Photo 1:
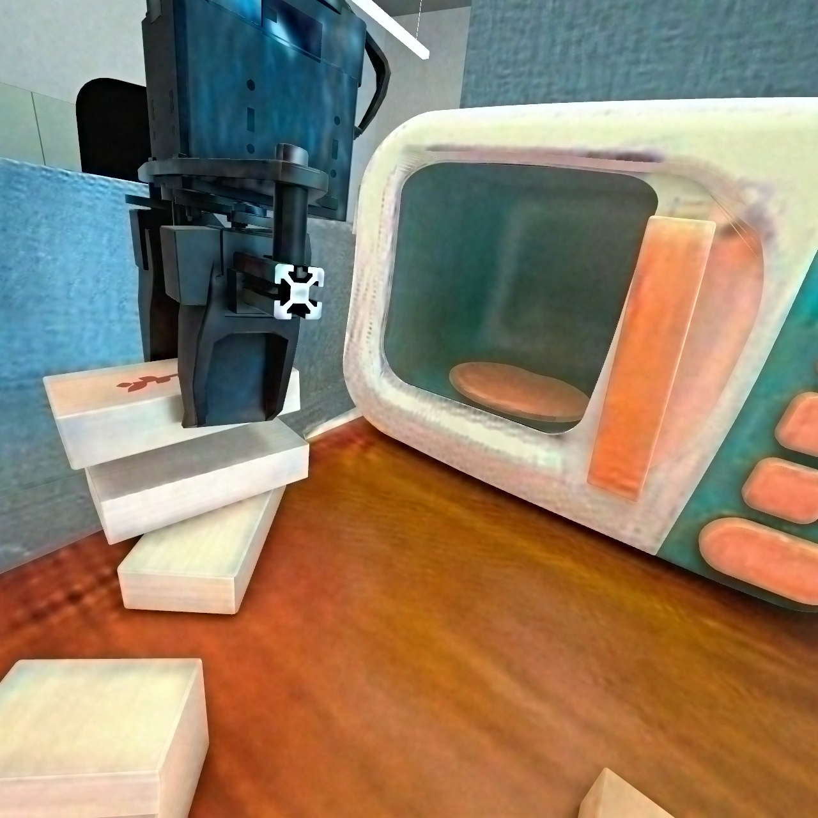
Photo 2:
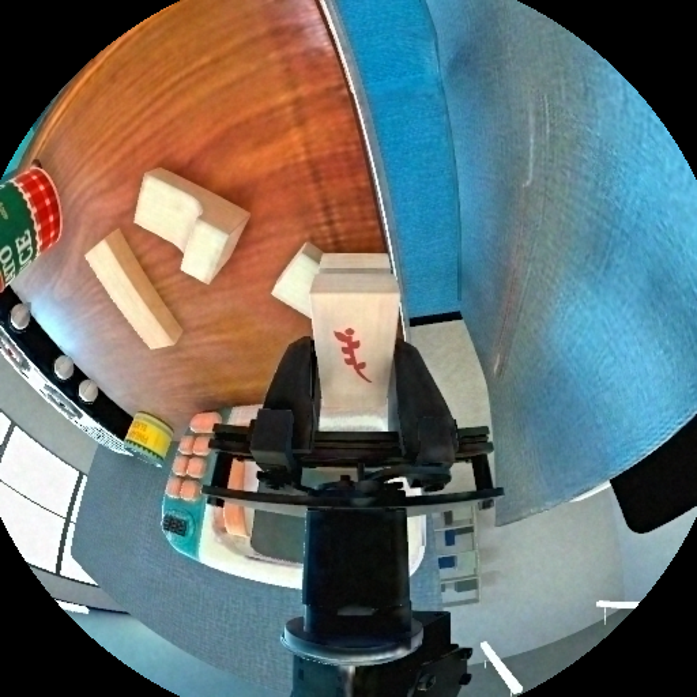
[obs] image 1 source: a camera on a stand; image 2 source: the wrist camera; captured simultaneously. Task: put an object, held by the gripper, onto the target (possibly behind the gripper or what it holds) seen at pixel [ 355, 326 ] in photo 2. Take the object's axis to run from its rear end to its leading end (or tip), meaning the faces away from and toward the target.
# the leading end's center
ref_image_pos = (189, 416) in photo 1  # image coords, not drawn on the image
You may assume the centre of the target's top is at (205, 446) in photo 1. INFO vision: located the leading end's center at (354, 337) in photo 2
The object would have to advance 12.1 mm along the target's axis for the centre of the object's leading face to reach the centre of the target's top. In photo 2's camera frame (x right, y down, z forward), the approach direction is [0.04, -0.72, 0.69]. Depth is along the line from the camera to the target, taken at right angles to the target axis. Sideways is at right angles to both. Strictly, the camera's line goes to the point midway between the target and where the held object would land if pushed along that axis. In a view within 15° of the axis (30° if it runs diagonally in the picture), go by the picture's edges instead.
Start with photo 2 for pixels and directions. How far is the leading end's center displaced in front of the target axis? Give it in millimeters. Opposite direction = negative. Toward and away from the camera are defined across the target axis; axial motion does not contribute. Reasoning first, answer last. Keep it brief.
Photo 2: leading end at (354, 337), target at (355, 326)
Photo 1: leading end at (189, 416), target at (205, 446)
Let g be the gap along the axis, d the offset away from photo 2's camera, and s the offset to the right in photo 2
s ≈ 0.0 mm
In photo 2 it looks 5.0 mm out along the axis: 0.66 g + 0.75 d = 5.0
In photo 1 it looks -3.8 mm across the axis (right is positive): 0.96 d - 0.27 s = -3.8
Solving: g = 12.1 mm, d = -4.0 mm
=> 4.0
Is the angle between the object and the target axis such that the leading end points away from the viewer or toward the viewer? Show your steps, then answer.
If it were straight, the object would be seen about 44° from end-on
It's seen about 40° from end-on
Its rear end leans 44 - 40 = 4° toward the viewer, so its leading end points away from the viewer
=> away
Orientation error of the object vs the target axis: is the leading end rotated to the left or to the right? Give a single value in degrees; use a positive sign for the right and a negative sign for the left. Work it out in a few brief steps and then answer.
Leading end at (354, 337)
10 mm back along its center line: (354, 354)
If it were straight, that would be at (354, 355)
The difference has a component of 0.4 px to the right
At about 2.52 px/mm, that's 0.4 / 2.52 = 0.2 mm
Its rear end leans asin(0.2 / 10) = 1° that way, so its leading end points to the left
=> -1
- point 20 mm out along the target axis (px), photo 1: (201, 391)
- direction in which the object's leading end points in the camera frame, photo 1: [-0.09, 0.90, 0.43]
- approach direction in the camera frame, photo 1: [-0.15, 0.90, 0.40]
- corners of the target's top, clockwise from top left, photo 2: (317, 268), (392, 269), (382, 368), (328, 367)
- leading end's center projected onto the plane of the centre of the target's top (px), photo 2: (355, 319)
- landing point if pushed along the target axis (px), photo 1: (192, 449)
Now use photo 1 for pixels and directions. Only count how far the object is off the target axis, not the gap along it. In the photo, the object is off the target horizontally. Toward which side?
The left side
